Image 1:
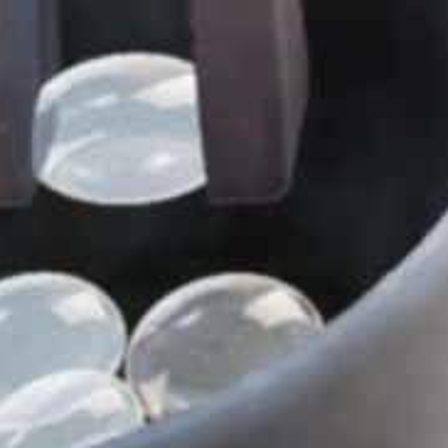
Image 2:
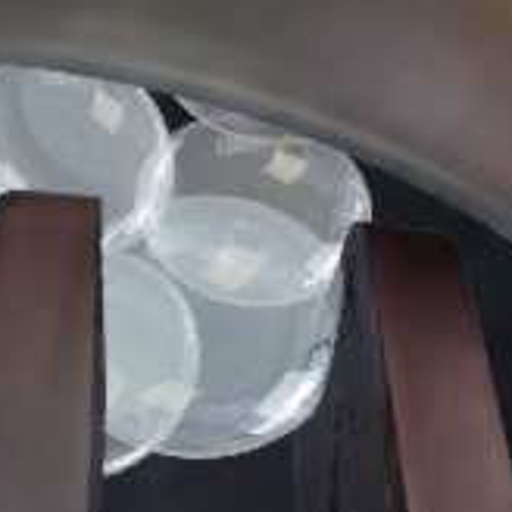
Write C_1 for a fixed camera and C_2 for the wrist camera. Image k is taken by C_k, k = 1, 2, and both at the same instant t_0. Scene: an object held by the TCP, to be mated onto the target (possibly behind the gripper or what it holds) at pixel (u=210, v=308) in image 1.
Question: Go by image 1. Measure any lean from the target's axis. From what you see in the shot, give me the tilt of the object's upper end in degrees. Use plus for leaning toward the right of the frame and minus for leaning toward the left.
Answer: 11°

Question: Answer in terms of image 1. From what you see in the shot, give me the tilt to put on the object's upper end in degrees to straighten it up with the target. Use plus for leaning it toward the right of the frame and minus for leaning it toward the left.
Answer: -11°

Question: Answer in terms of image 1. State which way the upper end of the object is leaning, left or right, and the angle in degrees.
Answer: Right, 11 degrees

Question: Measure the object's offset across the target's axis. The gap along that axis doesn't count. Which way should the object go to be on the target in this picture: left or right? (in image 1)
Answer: right

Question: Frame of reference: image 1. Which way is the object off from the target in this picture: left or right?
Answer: left

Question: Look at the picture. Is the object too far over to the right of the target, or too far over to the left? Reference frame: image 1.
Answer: left

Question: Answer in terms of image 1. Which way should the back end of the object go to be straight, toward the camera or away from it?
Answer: Toward the camera, by 6°.

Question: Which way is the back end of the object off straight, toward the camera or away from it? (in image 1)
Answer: Away from the camera, by 6°.

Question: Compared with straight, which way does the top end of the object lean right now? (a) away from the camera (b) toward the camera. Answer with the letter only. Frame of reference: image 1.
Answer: a
